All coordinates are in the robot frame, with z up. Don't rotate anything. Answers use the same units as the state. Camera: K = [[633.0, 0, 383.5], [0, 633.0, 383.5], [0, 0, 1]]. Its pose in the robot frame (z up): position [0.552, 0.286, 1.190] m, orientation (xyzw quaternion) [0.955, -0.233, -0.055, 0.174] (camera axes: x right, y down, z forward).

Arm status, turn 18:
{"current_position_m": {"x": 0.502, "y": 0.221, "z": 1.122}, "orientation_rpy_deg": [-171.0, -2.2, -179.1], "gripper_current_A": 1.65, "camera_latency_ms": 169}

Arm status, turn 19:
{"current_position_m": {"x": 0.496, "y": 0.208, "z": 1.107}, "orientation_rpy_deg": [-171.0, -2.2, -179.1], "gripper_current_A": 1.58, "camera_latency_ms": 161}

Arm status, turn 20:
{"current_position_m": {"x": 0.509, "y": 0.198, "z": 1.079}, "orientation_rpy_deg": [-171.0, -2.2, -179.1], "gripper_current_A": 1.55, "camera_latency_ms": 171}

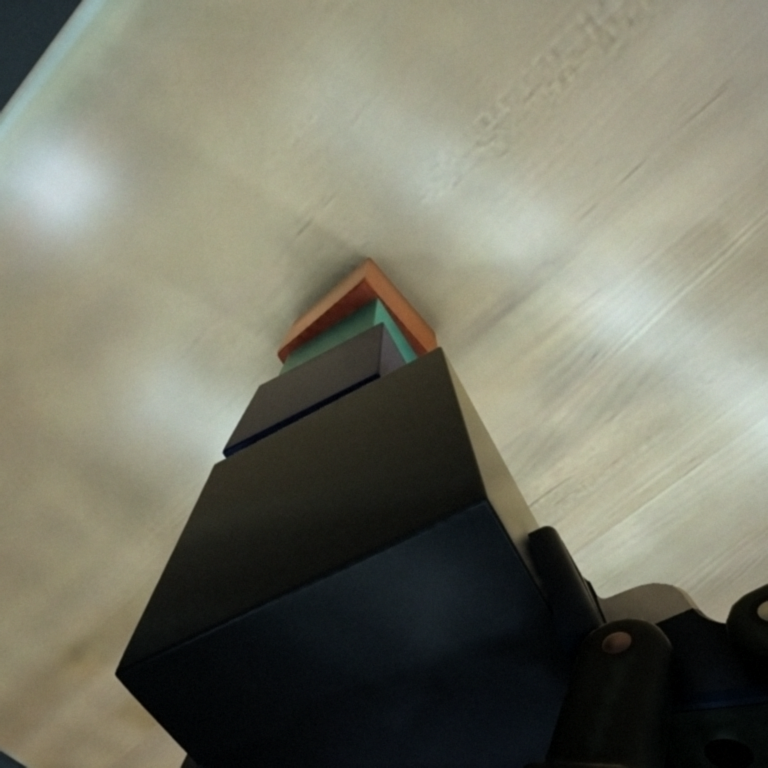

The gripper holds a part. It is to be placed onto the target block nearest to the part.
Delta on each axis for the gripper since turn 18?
{"x": 0.007, "y": -0.023, "z": -0.043}
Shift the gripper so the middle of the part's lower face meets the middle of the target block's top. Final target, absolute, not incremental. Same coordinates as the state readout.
{"x": 0.498, "y": 0.204, "z": 1.070}
